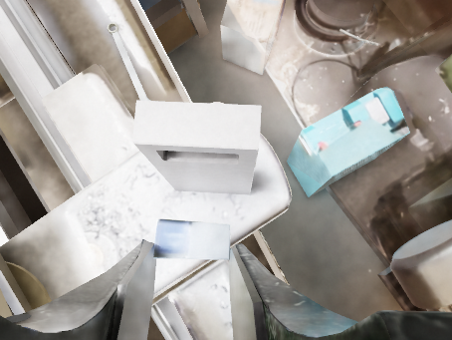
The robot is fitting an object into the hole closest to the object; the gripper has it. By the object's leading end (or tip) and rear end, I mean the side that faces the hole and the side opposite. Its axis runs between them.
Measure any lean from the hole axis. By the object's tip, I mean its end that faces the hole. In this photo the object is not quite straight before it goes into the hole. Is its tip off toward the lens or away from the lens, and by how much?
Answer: Toward the lens, 2°
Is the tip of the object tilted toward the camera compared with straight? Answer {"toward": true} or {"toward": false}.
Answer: {"toward": true}
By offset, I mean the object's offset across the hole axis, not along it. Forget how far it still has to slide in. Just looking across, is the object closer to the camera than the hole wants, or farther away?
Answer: farther away
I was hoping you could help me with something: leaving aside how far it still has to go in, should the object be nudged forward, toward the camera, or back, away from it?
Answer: forward
